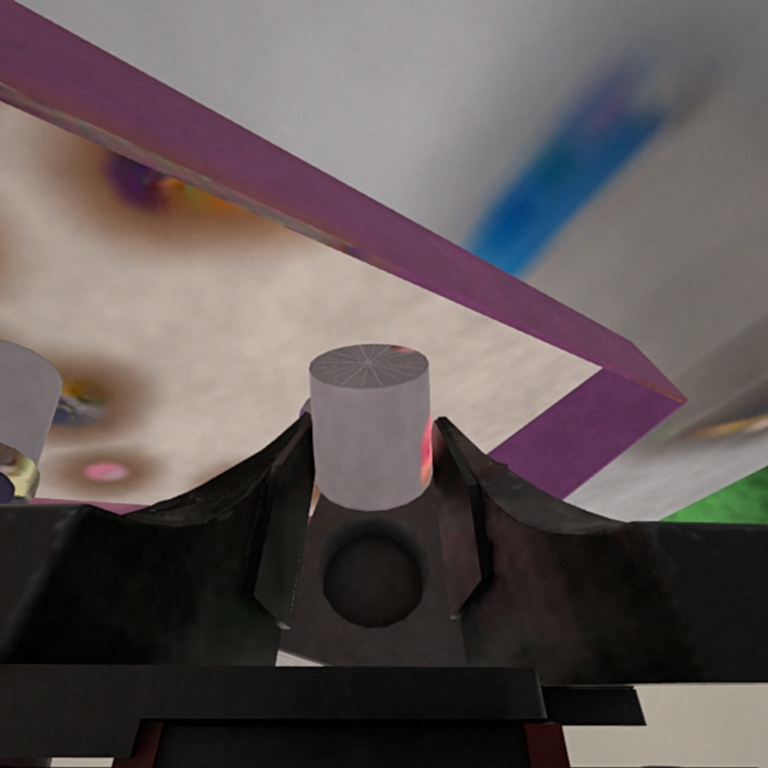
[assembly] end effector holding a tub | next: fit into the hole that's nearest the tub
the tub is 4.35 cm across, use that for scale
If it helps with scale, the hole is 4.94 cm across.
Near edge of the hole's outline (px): [370, 628]
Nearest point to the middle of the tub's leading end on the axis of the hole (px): [378, 510]
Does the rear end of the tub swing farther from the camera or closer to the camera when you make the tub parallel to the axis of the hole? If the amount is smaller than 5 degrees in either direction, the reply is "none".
Closer
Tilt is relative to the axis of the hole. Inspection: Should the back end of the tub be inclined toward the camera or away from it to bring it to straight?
The back end should be inclined 23° toward the camera.
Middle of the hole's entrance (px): [374, 565]
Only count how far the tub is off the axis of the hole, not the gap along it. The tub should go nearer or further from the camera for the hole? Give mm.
Nearer, 15.9 mm.
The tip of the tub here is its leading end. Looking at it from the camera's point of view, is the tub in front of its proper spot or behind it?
behind
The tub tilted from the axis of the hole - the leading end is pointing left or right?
Right
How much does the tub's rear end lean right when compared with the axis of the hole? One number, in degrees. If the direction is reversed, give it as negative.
-5
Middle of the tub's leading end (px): [373, 470]
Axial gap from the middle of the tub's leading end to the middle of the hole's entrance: 54.2 mm
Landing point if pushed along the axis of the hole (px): [370, 530]
